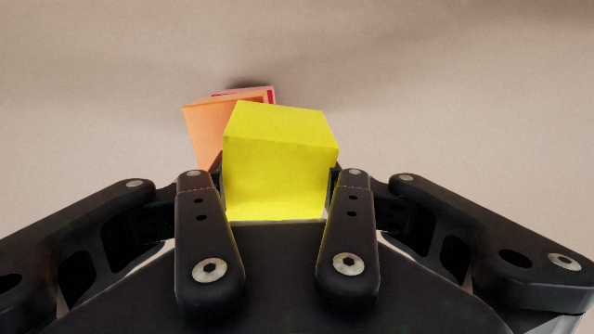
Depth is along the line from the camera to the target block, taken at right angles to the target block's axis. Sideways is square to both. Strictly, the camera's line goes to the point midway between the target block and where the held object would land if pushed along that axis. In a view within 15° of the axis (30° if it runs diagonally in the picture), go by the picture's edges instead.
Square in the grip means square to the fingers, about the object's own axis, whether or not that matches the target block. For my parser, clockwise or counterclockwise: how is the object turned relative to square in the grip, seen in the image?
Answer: clockwise
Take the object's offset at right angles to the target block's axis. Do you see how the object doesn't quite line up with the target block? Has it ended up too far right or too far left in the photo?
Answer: It's ended up too far right.
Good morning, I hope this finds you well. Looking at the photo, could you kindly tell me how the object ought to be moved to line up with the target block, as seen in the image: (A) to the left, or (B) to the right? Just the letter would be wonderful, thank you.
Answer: A
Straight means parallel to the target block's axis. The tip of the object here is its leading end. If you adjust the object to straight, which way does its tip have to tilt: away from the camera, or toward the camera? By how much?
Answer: Away from the camera, 9 degrees
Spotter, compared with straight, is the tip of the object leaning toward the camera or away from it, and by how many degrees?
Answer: Toward the camera, 9°
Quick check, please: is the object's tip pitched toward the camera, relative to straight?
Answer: Yes
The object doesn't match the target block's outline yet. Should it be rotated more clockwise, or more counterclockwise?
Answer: It should be rotated more counterclockwise.
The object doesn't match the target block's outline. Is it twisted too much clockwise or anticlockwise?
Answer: clockwise
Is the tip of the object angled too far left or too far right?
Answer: Too far left
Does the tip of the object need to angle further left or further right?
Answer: Further right
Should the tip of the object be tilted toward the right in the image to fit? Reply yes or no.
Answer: yes
